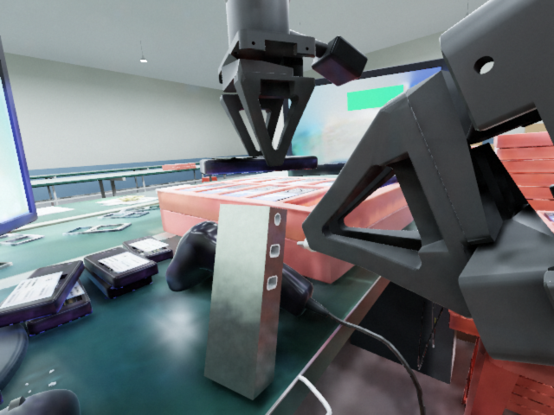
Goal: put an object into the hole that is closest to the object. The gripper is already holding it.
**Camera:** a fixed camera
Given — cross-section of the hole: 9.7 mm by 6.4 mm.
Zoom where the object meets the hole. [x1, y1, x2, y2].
[250, 200, 350, 300]
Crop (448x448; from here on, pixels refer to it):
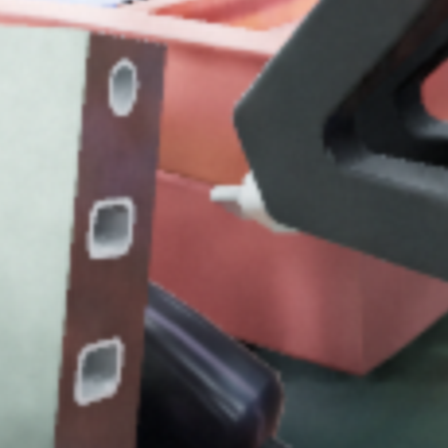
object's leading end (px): [226, 203]
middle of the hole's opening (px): [111, 228]
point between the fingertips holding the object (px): [281, 152]
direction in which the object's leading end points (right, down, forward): [-0.67, 0.13, 0.73]
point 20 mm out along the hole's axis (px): [245, 247]
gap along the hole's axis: 18.2 mm
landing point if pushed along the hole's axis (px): [104, 188]
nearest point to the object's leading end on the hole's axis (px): [232, 245]
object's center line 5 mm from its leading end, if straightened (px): [263, 208]
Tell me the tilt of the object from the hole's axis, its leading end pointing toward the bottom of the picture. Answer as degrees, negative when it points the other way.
6
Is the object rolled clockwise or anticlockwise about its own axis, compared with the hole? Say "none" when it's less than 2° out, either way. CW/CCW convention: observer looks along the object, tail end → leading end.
clockwise
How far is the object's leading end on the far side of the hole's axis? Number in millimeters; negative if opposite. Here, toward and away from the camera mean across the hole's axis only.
-3.5
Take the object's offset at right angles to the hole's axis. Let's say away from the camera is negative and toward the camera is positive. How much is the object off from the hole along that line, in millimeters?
+3.5 mm
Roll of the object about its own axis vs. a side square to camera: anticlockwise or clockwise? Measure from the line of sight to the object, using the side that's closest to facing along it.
clockwise
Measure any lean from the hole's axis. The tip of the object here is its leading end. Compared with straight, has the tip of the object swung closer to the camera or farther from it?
farther
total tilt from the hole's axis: 21°
